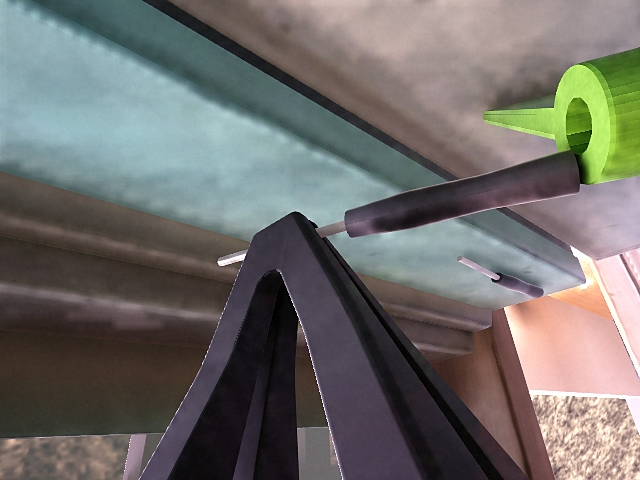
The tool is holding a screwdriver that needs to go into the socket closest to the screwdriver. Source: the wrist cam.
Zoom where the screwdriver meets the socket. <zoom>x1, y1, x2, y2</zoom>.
<zoom>370, 50, 640, 320</zoom>
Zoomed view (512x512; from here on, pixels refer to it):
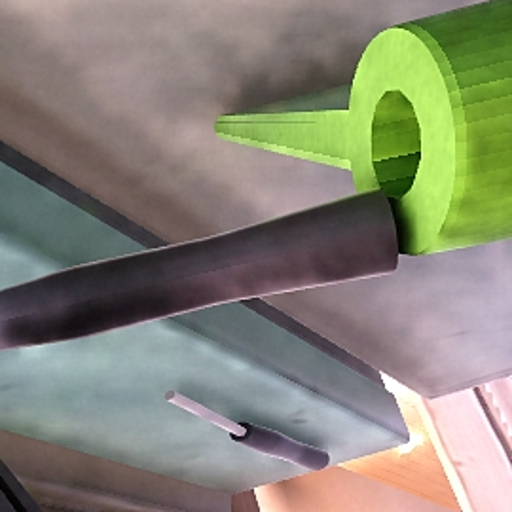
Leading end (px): [385, 230]
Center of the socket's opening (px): [394, 146]
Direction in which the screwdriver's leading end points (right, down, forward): [0.89, -0.16, -0.43]
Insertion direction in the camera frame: [0.95, -0.17, -0.26]
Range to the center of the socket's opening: 7.0 cm
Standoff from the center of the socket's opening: 0.0007 m
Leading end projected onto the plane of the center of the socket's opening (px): [394, 228]
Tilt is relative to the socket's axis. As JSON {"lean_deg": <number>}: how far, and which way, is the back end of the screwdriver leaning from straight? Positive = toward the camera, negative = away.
{"lean_deg": -10}
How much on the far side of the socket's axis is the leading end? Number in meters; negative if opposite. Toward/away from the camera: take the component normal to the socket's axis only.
0.0017
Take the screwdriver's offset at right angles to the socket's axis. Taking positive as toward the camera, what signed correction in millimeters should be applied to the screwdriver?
+1.7 mm
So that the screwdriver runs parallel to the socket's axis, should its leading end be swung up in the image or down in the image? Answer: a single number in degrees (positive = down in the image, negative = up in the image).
1
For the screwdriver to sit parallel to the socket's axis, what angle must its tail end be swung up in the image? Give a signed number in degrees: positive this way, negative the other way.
1
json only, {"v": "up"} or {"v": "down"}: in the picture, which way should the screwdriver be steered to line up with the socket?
{"v": "up"}
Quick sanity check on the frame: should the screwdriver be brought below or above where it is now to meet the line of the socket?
Above
